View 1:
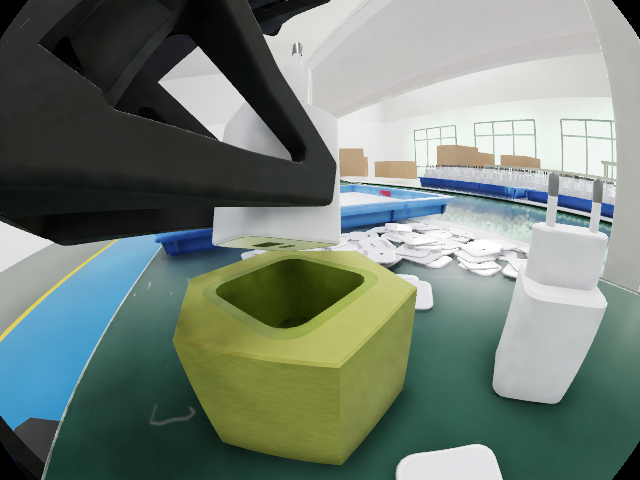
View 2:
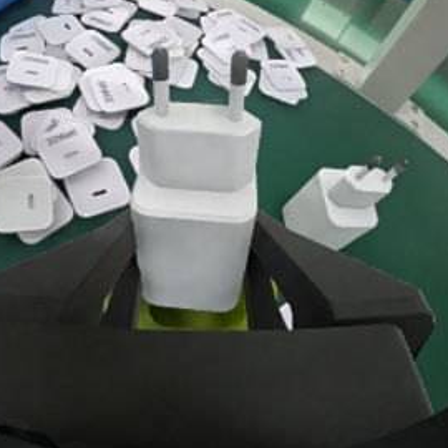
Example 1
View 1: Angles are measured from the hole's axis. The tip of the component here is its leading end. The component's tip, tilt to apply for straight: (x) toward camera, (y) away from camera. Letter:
y
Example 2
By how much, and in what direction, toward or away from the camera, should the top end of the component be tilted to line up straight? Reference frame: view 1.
23° toward the camera
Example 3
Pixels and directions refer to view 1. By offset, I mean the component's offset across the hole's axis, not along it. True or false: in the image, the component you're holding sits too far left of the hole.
True
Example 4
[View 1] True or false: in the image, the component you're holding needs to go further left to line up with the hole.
False
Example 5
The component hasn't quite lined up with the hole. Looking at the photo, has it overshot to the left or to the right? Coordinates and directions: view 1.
It has overshot to the left.
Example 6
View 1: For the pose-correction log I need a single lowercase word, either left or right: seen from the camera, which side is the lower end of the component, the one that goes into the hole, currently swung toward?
left
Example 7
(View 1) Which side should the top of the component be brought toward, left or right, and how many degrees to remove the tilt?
Left, 7°
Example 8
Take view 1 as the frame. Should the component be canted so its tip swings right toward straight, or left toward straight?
Right
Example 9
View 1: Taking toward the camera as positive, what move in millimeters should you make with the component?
3.9 mm
